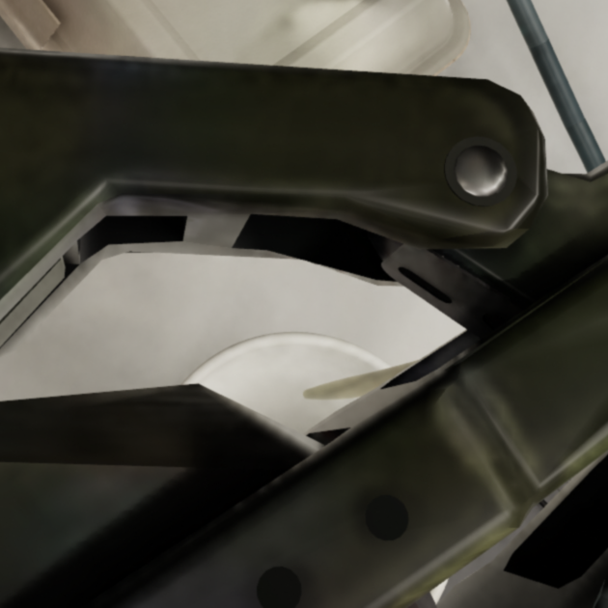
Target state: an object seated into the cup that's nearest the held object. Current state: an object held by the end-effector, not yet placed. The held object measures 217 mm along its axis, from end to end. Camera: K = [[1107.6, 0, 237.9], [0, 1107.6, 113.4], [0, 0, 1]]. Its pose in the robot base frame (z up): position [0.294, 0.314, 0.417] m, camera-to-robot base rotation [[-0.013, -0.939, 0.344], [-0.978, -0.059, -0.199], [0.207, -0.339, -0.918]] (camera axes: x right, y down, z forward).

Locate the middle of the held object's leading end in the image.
[307, 394]

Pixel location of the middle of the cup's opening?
[304, 498]

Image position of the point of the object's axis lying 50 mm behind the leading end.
[366, 374]

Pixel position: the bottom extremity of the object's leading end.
[308, 400]

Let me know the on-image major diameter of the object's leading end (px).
11 px

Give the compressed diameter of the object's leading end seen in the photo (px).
10 px

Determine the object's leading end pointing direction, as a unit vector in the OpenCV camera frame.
[-0.22, 0.33, 0.92]

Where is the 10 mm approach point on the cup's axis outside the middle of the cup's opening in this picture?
[314, 497]

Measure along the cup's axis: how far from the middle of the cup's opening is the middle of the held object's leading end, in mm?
0.8 mm

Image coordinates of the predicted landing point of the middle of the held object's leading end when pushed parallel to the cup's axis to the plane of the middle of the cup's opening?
[306, 395]

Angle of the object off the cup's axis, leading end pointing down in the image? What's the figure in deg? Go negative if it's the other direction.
-1

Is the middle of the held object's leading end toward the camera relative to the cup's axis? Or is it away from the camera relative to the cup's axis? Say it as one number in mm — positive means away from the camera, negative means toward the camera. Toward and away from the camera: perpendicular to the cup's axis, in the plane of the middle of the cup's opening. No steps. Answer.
7.4

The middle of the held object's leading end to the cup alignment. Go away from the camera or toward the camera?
toward

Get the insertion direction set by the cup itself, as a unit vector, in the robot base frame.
[0.00, 0.00, -1.00]

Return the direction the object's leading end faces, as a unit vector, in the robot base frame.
[0.01, 0.01, -1.00]

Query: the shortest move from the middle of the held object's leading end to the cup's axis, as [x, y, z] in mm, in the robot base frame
[-26.8, 1.6, 0.0]

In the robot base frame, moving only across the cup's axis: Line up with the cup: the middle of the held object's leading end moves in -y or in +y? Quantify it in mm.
+y, 1.6 mm

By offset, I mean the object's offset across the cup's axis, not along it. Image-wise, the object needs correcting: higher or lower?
Lower

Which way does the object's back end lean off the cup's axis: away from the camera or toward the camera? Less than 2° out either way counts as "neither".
neither

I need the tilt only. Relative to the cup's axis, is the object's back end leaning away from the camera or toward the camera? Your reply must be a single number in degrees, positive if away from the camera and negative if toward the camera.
1

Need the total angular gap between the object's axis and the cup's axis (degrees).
1°

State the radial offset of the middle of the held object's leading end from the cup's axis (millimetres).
26.9 mm
